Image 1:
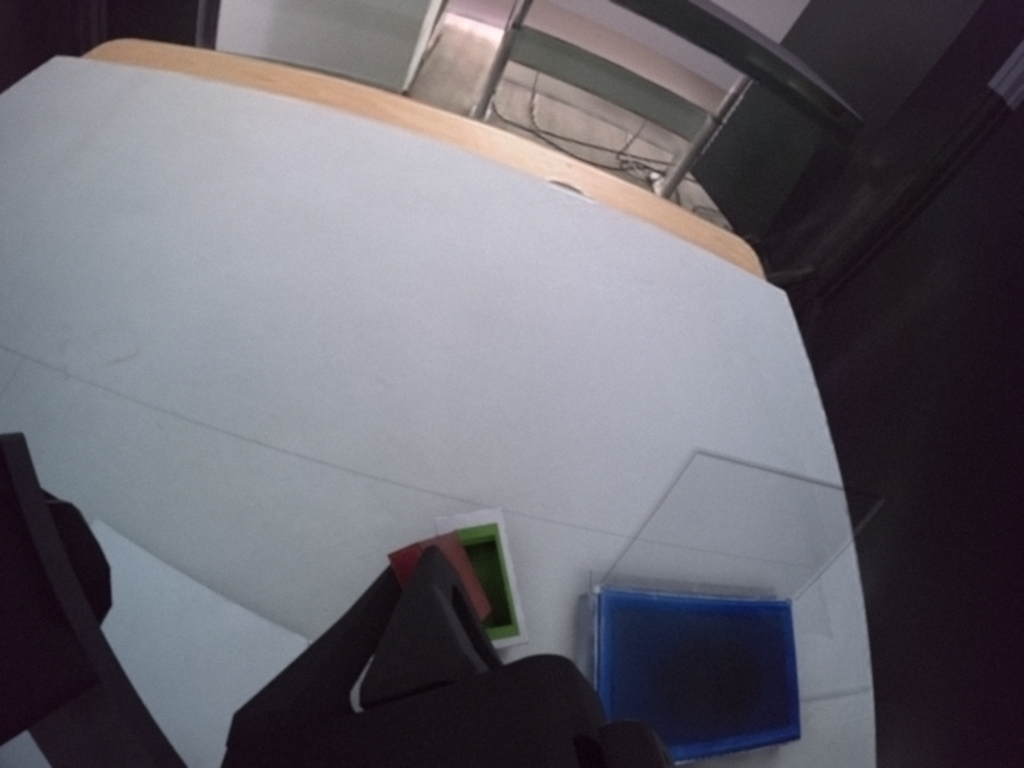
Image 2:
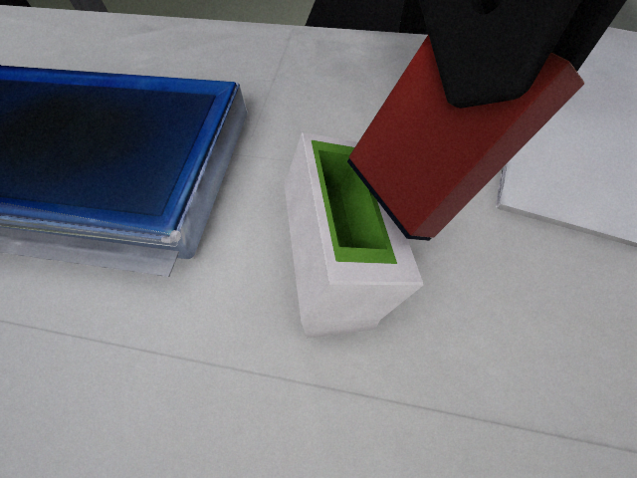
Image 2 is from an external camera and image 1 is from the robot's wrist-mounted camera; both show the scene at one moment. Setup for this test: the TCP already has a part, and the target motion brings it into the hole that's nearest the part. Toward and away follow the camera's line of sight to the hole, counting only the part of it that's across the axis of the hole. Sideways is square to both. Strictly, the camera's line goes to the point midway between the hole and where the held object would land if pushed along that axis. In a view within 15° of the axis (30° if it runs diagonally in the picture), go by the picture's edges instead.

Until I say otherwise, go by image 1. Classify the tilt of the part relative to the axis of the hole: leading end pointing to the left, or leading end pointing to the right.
Right
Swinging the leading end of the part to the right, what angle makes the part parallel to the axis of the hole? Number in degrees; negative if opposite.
-11
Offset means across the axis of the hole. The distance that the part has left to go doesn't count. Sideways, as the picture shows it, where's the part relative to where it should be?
Too far left
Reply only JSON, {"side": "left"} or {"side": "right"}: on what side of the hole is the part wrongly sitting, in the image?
{"side": "left"}
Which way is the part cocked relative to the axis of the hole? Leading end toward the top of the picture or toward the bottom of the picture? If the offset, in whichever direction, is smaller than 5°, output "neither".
Up
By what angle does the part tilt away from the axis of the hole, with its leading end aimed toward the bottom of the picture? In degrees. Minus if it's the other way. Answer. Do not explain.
-14
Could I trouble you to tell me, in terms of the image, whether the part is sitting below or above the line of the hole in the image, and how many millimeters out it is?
Above, 2.5 mm
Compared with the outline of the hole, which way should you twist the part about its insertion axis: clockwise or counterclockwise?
Twist it clockwise.
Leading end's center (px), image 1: [462, 574]
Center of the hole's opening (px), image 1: [485, 582]
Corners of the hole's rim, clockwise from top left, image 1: [458, 540], [495, 533], [513, 625], [476, 632]
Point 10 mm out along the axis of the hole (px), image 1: [485, 581]
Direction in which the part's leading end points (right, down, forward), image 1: [0.17, 0.19, 0.97]
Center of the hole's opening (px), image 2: [350, 195]
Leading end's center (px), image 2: [385, 198]
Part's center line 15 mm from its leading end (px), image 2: [421, 153]
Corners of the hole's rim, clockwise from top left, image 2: [317, 149], [358, 156], [387, 249], [339, 246]
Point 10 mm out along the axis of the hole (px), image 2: [364, 170]
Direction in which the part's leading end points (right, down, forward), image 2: [-0.49, 0.69, 0.54]
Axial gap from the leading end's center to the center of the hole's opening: 4.7 mm
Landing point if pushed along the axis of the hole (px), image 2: [377, 209]
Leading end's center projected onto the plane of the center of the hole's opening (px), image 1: [462, 575]
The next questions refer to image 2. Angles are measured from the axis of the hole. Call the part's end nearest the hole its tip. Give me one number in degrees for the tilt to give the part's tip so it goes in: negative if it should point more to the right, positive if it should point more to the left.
-3°
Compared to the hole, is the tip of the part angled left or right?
Left.
